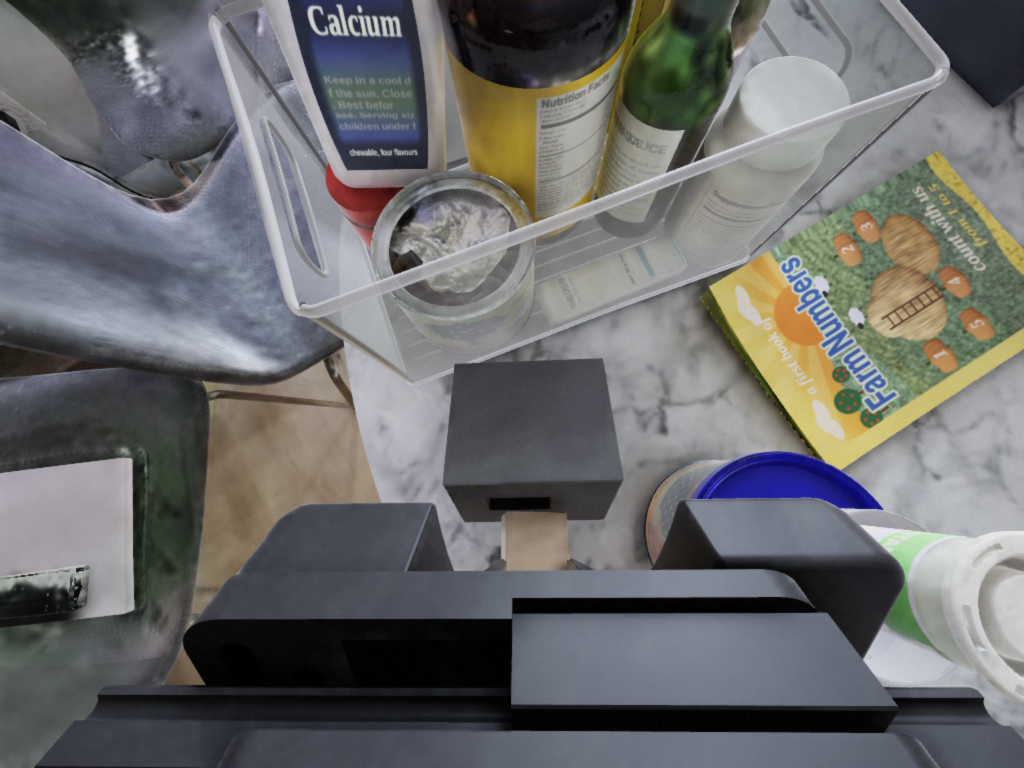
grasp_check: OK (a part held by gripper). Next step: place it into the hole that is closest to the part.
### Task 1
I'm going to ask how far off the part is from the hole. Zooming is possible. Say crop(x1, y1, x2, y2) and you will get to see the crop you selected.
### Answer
crop(470, 420, 650, 600)
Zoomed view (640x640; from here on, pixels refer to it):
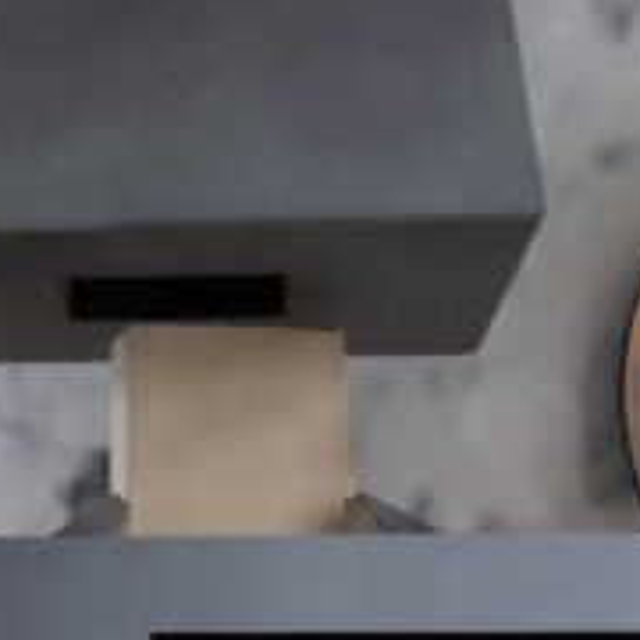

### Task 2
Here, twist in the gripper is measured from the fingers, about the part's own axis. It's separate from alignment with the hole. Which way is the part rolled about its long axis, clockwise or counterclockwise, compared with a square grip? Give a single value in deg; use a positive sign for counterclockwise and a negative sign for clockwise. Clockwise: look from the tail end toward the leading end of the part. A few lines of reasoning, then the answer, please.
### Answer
Across its leading end, its midline runs from (118, 333) to (328, 337)
Square in the fingers, that would run from (118, 336) to (331, 334)
So it's rolled about 10° clockwise
=> -10

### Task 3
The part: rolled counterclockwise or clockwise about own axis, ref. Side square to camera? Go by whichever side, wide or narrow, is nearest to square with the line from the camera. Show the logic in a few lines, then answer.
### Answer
Across its leading end, its midline runs from (118, 333) to (328, 337)
Square to the camera, that would run from (118, 336) to (331, 333)
So it's rolled about 11° clockwise
=> clockwise

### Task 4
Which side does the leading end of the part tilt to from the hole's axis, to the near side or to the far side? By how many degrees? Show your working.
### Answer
If it were straight, the part would be seen about 74° from end-on
It's seen about 82° from end-on
Its tail end leans 82 - 74 = 8° to the far side, so its leading end points to the near side
=> 8° to the near side

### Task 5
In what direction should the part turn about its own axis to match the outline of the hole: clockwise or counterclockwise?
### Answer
counterclockwise
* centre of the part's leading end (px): (224, 335)
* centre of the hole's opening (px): (173, 298)
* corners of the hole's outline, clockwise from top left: (53, 278), (288, 273), (285, 317), (68, 321)
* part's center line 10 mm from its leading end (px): (227, 427)
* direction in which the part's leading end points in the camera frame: [-0.01, -0.90, 0.44]
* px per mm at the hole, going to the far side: 2.7
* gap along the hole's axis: 4.2 mm
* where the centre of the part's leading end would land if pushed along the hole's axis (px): (223, 299)
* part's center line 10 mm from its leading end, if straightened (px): (227, 425)
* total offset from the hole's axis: 5.8 mm
